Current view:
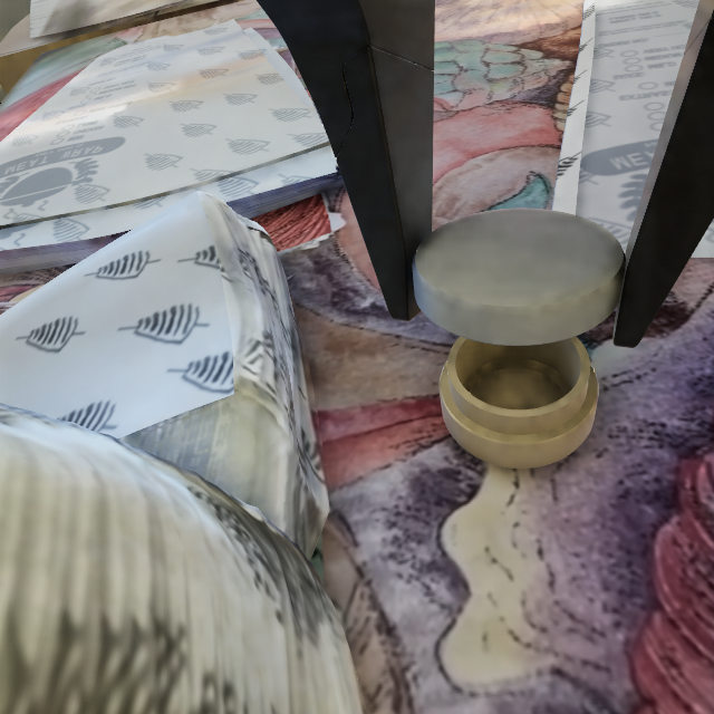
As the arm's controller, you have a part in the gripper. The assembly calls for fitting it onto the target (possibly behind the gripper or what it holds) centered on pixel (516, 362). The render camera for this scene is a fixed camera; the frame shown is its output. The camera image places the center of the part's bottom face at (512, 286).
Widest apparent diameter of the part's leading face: 206 px
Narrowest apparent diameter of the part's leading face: 107 px
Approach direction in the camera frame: [0.19, 0.68, 0.71]
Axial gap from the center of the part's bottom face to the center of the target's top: 29.3 mm
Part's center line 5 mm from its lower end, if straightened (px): (513, 267)
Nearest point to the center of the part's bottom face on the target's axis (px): (518, 266)

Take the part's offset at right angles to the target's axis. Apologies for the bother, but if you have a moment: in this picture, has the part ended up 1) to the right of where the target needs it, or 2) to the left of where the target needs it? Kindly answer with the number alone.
2

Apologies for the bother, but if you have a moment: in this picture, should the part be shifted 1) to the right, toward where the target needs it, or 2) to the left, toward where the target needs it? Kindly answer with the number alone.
1

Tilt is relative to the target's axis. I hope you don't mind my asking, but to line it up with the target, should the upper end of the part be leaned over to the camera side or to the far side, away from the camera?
Camera side

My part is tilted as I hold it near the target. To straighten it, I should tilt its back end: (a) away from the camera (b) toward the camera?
b

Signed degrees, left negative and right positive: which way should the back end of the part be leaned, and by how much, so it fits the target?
-1.5°

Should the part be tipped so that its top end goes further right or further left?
left

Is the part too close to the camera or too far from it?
Too close

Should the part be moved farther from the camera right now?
Yes
